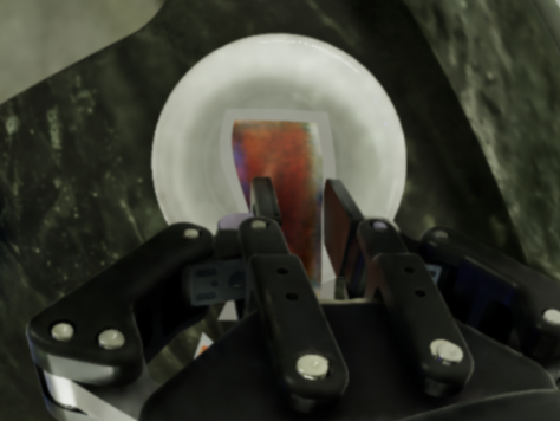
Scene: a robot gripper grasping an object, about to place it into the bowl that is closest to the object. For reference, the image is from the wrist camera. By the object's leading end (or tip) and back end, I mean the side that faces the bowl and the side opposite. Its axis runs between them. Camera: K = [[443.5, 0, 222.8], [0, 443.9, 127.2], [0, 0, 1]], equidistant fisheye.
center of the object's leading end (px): (272, 217)
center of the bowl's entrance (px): (284, 159)
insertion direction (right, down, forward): [0.00, 0.14, 0.99]
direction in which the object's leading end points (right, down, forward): [-0.02, 0.47, 0.88]

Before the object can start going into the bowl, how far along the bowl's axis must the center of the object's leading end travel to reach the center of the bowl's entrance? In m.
Unclear from nearly end-on: about 0.0130 to 0.0340 m. A look from the side would settle it.
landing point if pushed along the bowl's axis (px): (265, 214)

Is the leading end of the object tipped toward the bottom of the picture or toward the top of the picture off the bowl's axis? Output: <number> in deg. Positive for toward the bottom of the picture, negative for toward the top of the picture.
19.5

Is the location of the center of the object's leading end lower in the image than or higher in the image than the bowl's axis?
lower

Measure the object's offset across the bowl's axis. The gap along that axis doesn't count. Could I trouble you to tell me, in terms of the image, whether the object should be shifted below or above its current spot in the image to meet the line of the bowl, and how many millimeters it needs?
Above, 24.3 mm
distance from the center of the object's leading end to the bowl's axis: 0.0257 m
